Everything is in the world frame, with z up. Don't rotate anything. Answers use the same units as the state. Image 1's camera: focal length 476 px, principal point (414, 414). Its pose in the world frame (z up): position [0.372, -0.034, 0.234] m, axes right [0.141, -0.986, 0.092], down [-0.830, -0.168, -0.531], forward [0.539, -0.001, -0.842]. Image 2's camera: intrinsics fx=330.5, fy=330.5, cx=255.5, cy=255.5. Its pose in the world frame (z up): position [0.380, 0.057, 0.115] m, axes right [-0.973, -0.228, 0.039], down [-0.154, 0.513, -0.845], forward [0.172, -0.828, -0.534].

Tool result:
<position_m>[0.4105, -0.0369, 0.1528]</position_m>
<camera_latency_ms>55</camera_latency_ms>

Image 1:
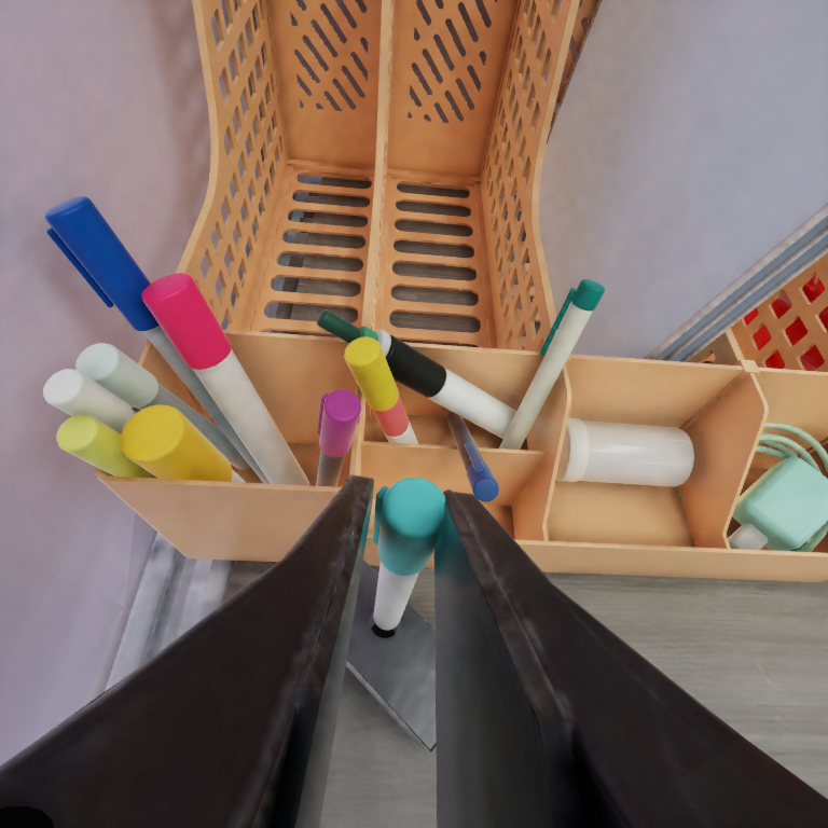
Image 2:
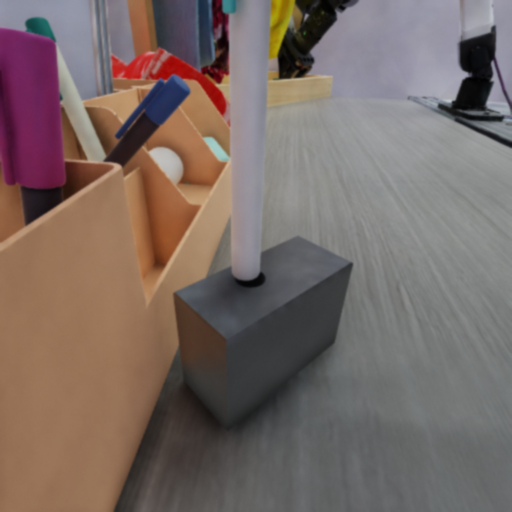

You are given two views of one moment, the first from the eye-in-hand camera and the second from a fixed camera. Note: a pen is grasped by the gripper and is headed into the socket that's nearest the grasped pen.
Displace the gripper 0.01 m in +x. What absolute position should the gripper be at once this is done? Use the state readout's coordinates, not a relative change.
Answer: [0.4205, -0.0369, 0.1528]

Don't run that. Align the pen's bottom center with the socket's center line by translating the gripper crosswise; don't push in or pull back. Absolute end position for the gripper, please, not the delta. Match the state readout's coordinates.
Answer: [0.4088, -0.0366, 0.1528]
